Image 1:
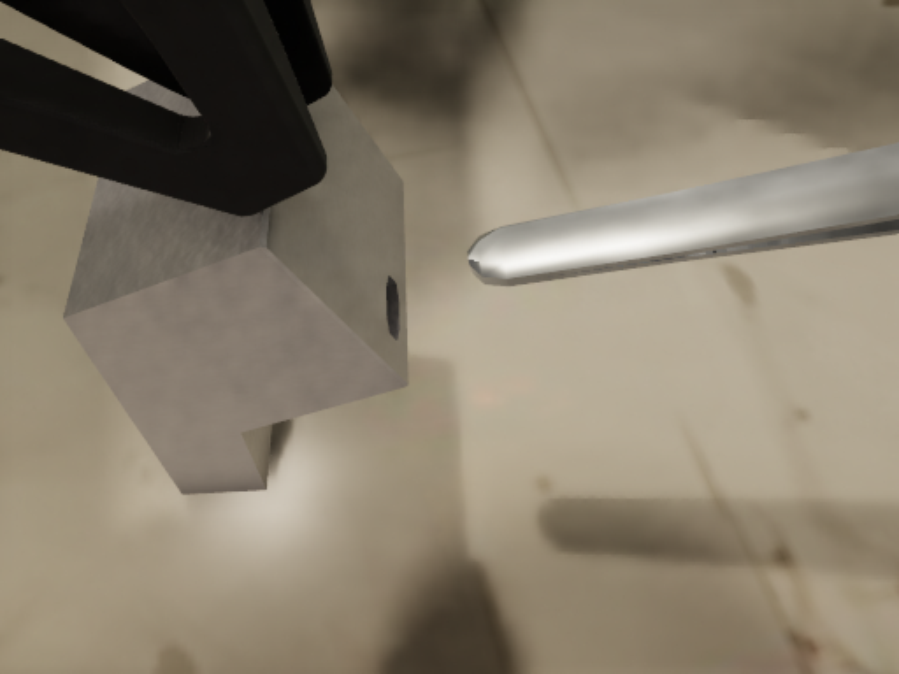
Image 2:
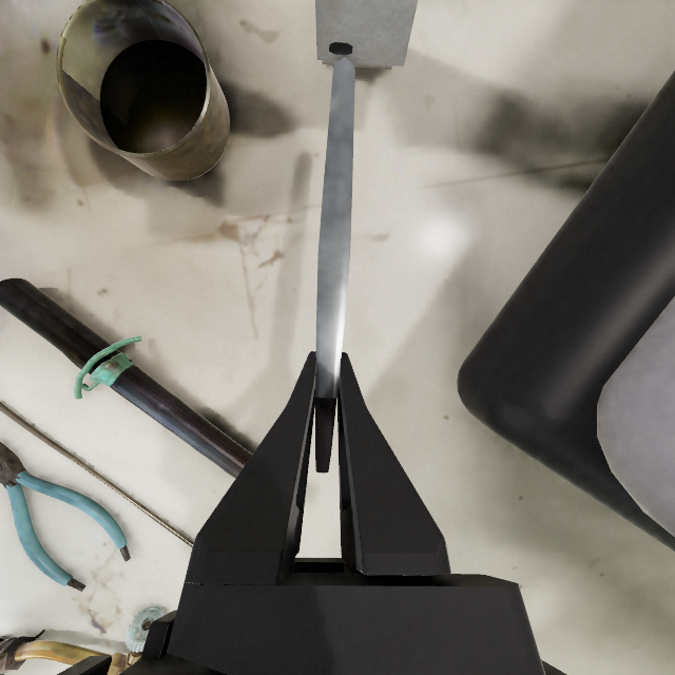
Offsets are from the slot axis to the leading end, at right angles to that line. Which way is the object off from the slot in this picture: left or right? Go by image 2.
right
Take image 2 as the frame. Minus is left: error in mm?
2.4 mm
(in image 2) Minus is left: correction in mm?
-2.4 mm
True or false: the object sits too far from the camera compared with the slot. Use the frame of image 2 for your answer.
False
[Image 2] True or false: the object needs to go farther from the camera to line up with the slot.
True
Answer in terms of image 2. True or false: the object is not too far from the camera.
True
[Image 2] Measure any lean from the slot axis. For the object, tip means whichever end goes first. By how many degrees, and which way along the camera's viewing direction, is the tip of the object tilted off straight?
12° toward the camera
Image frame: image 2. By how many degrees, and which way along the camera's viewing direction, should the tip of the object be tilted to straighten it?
12° away from the camera
